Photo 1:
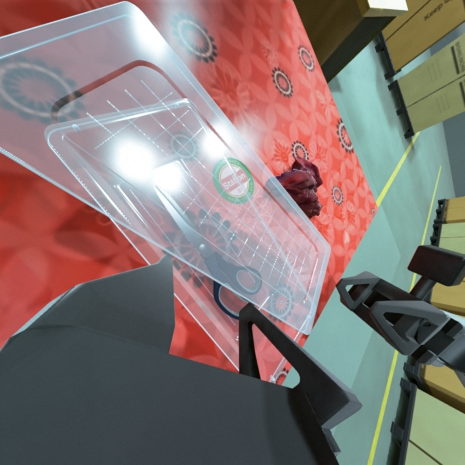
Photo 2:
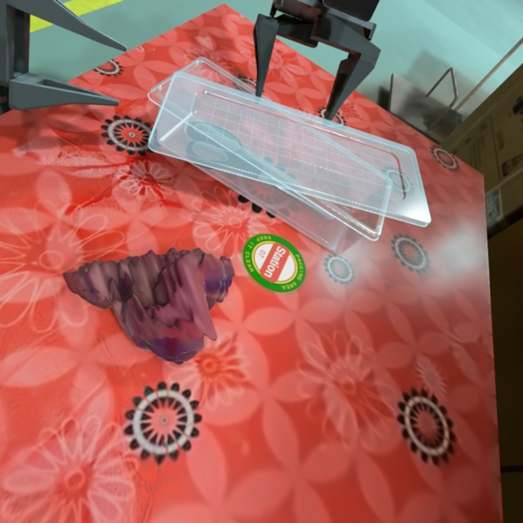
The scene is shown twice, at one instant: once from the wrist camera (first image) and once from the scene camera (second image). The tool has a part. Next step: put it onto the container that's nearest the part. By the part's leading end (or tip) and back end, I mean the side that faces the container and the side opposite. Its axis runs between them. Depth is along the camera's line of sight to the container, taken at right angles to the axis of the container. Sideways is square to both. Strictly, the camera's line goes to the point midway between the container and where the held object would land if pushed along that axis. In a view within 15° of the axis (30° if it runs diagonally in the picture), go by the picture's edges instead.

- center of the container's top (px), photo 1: [228, 251]
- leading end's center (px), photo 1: [241, 216]
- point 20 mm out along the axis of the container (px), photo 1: [239, 251]
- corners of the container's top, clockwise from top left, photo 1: [33, 126], [191, 95], [318, 308], [265, 401]
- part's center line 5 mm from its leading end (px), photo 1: [244, 215]
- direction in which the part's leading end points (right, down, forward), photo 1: [-0.53, 0.08, 0.84]
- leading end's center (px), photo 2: [300, 151]
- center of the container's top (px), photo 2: [284, 140]
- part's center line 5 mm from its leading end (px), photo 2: [302, 147]
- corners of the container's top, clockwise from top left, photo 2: [145, 90], [201, 54], [394, 180], [380, 239]
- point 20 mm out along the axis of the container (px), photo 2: [292, 126]
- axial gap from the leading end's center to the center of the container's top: 15.0 mm
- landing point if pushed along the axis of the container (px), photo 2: [294, 161]
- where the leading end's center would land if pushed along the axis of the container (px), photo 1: [233, 219]
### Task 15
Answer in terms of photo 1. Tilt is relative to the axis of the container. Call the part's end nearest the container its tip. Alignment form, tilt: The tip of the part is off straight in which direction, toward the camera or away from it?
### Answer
The tip is off straight by 5° toward the camera.
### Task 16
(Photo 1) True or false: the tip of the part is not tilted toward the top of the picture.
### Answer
False
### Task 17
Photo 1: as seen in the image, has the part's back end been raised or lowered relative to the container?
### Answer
it's been lowered.
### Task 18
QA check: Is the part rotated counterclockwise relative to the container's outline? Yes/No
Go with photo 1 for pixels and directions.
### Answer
Yes
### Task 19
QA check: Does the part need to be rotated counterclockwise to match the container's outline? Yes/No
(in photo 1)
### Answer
No
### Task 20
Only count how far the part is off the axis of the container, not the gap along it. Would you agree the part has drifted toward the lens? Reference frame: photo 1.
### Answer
No
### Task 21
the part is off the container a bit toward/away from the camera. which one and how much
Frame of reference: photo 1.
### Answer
away, 11.7 mm
